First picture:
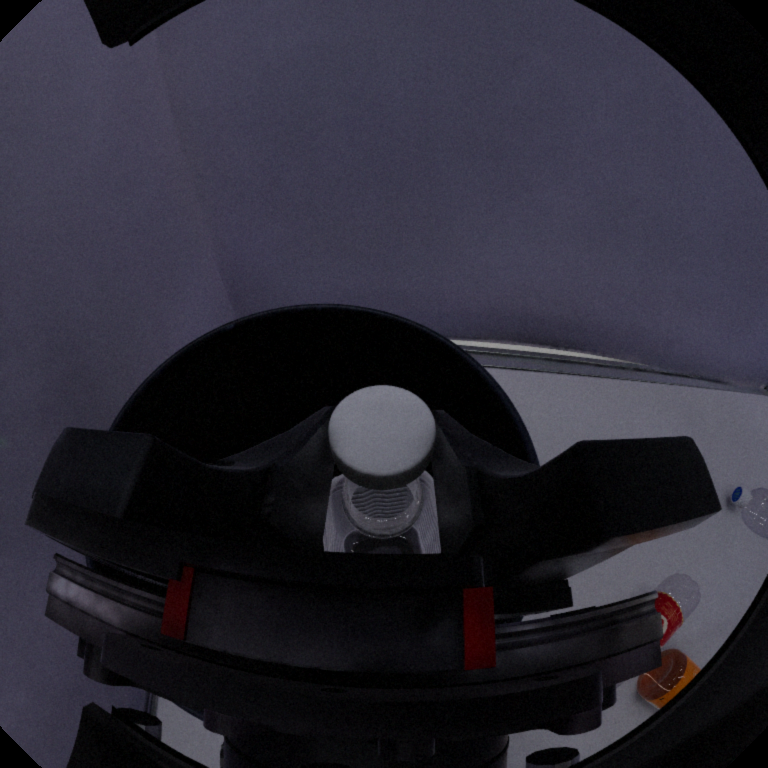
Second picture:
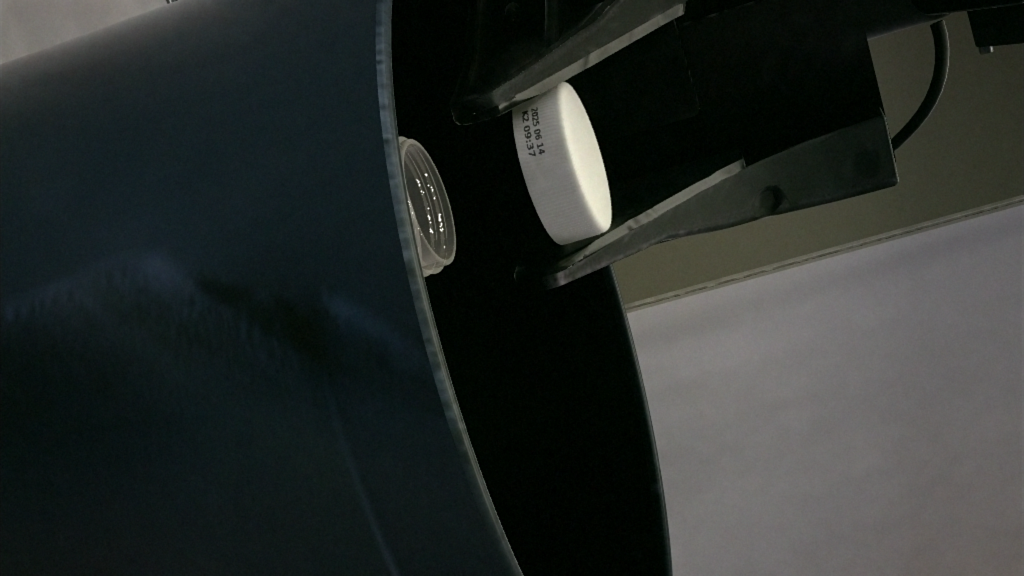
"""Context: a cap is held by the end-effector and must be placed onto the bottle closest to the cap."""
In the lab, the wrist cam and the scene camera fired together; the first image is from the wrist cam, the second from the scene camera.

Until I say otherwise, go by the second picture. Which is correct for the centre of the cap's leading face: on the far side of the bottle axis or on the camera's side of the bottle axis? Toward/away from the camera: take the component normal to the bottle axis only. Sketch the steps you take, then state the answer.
The second picture: leading end at (541, 169), bottle at (430, 201)
The first picture: leading end at (382, 443), bottle at (382, 485)
Let g be the gap along the axis, d the offset away from the second picture's camera, and s the offset downward in the second picture
s ≈ 0.7 mm
In the second picture it looks 29.2 mm out along the axis: 0.96 g + 0.29 d = 29.2
In the first picture it looks 16.5 mm out along the axis: 0.37 g - 0.89 d + 0.27 s = 16.5
Solving: g = 31.9 mm, d = -5.0 mm
Answer: camera's side
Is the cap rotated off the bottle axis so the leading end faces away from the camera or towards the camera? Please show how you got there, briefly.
If it were straight, the cap would be seen about 79° from end-on
It's seen about 77° from end-on
Its rear end leans 79 - 77 = 2° towards the camera, so its leading end points away from the camera
Answer: away
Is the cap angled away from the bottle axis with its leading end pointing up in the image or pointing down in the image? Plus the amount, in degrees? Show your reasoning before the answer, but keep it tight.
Leading end at (541, 169)
10 mm back along its center line: (578, 158)
If it were straight, that would be at (578, 158)
The difference has a component of 0.4 px down in the image
At about 3.99 px/mm, that's 0.4 / 3.99 = 0.1 mm
Its rear end leans asin(0.1 / 10) = 1° that way, so its leading end points up in the image
Answer: up, 1 degree
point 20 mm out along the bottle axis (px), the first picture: (381, 467)
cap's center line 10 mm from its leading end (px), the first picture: (381, 429)
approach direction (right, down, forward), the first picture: [0.01, 0.62, 0.78]
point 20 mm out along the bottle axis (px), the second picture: (500, 179)
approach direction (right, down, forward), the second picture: [-0.93, 0.27, 0.25]
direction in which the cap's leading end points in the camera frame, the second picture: [-0.93, 0.25, 0.28]
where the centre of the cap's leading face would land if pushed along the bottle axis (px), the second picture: (425, 205)
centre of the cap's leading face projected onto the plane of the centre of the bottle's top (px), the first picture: (383, 476)
